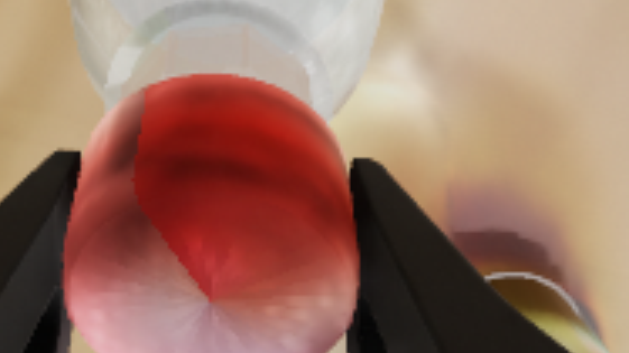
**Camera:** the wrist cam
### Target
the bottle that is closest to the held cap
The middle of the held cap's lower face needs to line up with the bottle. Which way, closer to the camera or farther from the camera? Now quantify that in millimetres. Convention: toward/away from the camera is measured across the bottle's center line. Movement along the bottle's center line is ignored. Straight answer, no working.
farther, 0.2 mm
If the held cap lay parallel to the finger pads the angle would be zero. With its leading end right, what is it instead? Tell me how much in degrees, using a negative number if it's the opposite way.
-1
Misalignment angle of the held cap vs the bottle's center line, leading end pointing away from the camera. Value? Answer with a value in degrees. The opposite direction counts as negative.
-10
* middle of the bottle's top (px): (214, 162)
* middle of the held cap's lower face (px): (215, 184)
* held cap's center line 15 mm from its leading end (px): (212, 284)
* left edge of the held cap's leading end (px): (78, 179)
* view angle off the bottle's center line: 31 degrees
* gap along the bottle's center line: 5.2 mm
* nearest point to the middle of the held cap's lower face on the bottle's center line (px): (213, 186)
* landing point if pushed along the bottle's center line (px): (216, 160)
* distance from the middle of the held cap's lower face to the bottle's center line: 0.3 mm
